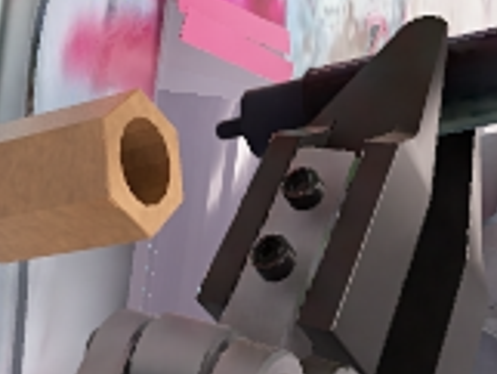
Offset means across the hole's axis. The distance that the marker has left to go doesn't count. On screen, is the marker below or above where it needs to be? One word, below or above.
above
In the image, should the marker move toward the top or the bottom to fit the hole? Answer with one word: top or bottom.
bottom
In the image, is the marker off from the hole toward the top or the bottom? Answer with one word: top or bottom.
top
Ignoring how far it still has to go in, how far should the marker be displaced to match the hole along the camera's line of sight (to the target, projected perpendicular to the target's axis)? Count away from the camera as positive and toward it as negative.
+10.6 mm
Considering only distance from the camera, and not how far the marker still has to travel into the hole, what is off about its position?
It is too close to the camera
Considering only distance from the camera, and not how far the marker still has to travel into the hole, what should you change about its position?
Move it farther from the camera
